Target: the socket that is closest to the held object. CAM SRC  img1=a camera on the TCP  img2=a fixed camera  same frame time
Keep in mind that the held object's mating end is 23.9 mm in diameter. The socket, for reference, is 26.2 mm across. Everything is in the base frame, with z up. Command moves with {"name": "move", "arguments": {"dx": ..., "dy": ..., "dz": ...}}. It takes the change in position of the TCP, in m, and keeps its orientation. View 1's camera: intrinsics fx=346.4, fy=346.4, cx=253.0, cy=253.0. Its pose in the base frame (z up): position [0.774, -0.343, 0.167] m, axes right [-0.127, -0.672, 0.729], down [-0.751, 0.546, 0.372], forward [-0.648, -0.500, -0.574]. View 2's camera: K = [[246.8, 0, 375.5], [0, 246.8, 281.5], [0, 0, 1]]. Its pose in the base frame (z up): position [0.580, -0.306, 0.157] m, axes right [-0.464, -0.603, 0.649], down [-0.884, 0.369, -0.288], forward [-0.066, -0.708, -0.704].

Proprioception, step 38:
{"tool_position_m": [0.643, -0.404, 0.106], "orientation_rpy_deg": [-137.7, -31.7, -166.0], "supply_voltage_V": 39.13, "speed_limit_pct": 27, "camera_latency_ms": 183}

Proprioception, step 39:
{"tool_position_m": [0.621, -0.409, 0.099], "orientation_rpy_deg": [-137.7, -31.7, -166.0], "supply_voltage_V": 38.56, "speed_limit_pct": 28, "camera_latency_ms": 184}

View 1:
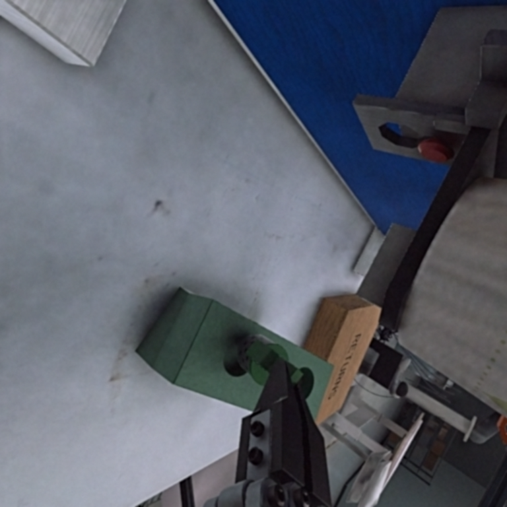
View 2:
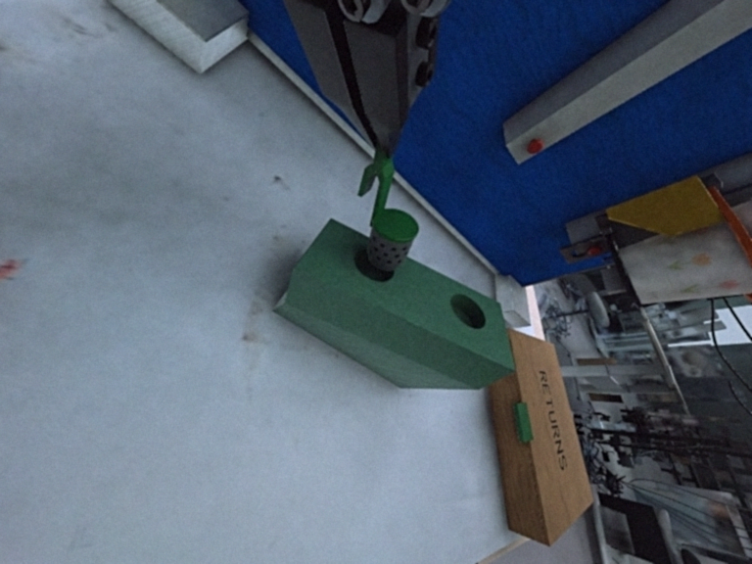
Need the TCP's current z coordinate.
0.099 m
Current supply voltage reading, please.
38.56 V
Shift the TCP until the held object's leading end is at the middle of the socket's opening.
{"name": "move", "arguments": {"dx": -0.001, "dy": 0.008, "dz": -0.003}}
